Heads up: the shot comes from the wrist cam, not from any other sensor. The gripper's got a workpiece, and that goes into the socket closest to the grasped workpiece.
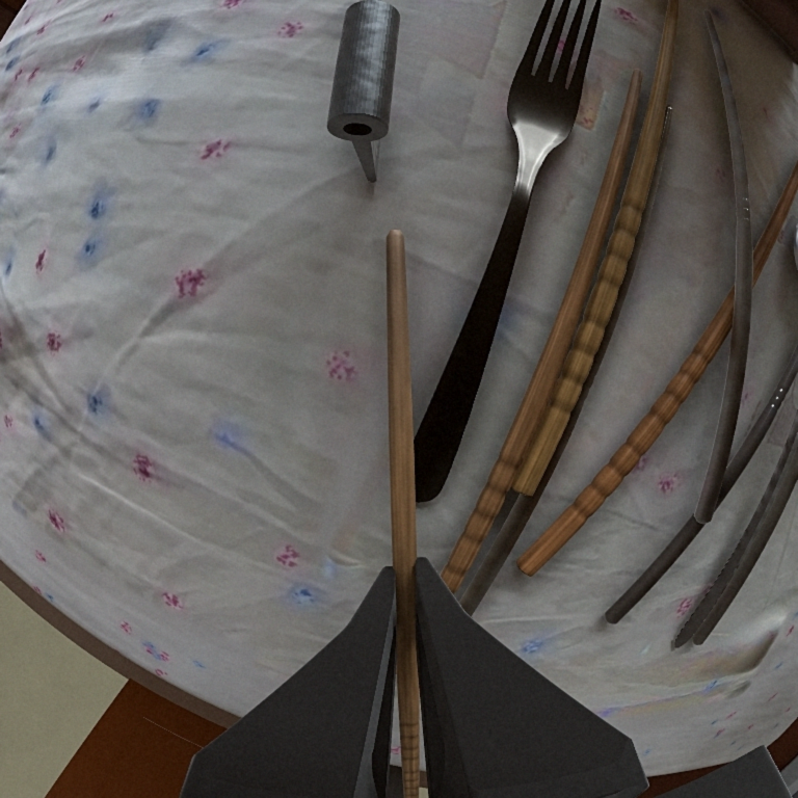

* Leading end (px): [394, 230]
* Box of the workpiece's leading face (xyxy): [385, 228, 404, 232]
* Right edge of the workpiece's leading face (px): [404, 230]
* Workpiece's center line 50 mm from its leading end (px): [401, 456]
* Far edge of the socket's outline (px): [357, 135]
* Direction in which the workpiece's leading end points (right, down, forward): [-0.03, -0.98, -0.20]
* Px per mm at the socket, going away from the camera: 1.9
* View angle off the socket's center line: 63°
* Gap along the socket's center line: 23.2 mm
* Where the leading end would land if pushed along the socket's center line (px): [402, 136]
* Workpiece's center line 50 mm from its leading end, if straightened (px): [379, 457]
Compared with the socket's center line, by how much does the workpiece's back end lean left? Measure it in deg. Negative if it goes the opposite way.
-6
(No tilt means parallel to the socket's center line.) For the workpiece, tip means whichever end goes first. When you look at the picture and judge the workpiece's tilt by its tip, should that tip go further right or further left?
The tip should go further right.
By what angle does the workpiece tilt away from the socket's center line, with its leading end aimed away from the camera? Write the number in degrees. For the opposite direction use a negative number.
-1
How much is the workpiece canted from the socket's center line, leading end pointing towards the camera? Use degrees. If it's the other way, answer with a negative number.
+1
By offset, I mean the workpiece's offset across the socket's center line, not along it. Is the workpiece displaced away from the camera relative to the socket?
Yes
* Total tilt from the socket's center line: 6°
